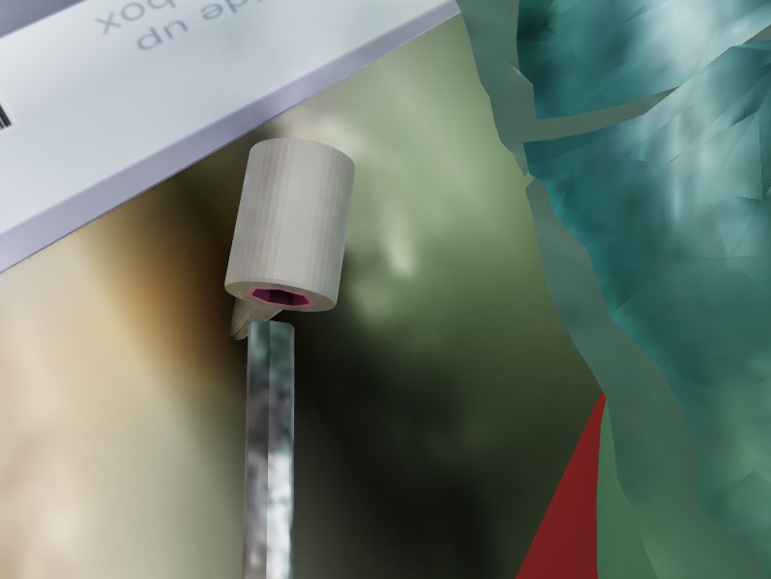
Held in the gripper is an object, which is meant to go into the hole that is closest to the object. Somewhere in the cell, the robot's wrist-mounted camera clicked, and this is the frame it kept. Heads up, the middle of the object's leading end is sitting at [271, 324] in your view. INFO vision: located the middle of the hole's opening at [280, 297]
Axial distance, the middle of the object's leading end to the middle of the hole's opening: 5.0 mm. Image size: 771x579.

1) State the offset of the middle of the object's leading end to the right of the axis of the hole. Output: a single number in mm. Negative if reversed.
-0.6
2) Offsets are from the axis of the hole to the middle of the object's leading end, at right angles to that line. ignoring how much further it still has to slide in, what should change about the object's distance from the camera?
make it farther
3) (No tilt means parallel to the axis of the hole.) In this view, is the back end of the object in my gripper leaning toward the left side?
No
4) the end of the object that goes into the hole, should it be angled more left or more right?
right
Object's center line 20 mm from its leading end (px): [268, 476]
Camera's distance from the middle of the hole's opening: 10.2 cm
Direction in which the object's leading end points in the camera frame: [0.01, -0.96, 0.27]
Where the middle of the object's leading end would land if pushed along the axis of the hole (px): [277, 290]
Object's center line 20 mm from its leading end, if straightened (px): [246, 474]
